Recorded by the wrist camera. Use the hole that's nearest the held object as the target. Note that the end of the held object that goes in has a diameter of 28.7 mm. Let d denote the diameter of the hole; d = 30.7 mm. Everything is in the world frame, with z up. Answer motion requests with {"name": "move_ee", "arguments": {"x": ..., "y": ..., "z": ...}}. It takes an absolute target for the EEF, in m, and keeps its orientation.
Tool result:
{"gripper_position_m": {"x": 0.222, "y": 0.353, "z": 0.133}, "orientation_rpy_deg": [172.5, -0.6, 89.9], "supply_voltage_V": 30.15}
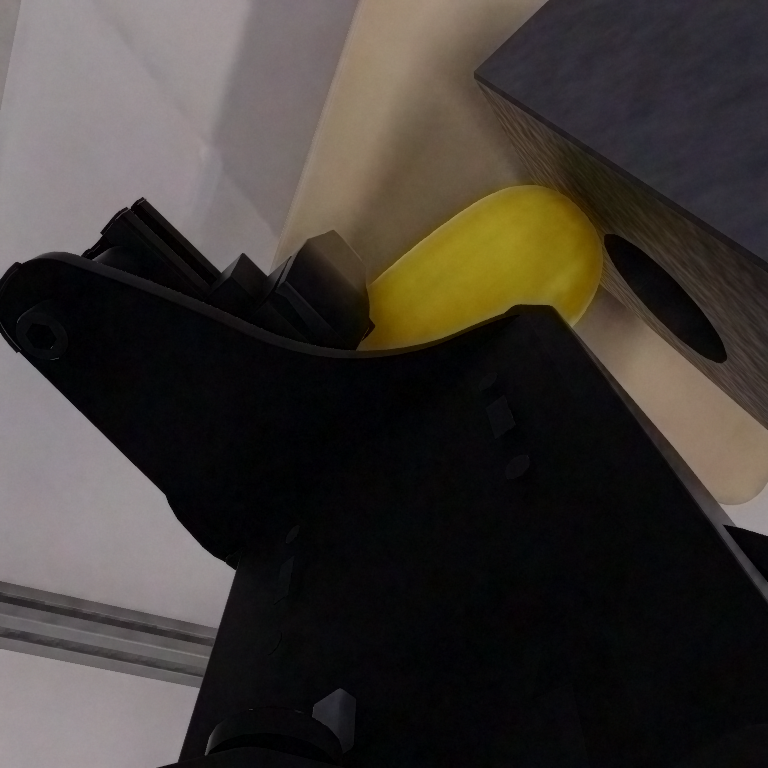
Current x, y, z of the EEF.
{"x": 0.222, "y": 0.353, "z": 0.133}
